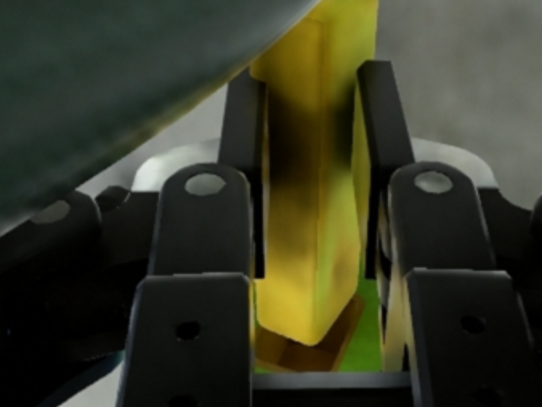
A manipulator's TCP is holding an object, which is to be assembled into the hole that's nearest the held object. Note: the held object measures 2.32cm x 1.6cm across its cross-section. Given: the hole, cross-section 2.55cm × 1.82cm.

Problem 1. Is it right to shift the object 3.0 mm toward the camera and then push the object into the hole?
Not yet. Twist the object 8° counterclockwise, as seen from its tail end. Then make that move, and guide it straight in.
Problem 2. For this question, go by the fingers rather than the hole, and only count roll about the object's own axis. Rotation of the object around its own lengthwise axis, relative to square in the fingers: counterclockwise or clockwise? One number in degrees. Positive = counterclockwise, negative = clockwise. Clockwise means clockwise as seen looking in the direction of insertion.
-29
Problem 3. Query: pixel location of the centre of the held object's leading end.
[307, 309]
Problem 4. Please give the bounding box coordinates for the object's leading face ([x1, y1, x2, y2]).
[254, 271, 358, 353]
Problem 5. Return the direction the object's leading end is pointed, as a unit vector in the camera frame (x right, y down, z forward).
[-0.03, 0.83, 0.55]
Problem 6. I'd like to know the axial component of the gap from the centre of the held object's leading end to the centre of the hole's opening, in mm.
2.7
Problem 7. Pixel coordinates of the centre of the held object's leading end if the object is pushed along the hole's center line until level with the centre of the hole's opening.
[307, 317]
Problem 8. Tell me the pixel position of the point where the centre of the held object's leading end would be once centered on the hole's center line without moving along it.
[306, 318]
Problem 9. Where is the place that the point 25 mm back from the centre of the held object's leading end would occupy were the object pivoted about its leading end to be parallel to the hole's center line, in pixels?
[310, 222]
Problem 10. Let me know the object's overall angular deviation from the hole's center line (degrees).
2
